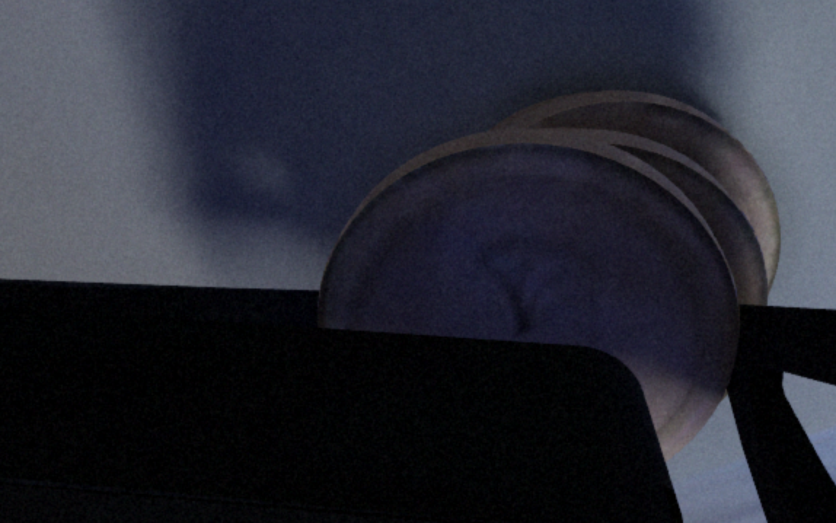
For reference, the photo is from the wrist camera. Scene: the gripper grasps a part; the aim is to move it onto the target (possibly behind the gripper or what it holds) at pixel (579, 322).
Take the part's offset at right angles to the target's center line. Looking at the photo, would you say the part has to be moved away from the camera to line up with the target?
Yes
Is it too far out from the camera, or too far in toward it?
Too far in toward the camera, 6.4 mm.
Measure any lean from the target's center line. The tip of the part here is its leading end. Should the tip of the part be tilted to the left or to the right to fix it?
The tip should be tilted to the left.
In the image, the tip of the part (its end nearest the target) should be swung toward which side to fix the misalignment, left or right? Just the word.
left
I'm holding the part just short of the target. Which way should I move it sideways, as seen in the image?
Right.
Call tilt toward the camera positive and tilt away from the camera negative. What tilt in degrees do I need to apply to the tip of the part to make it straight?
+2°
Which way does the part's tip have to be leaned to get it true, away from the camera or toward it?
Toward
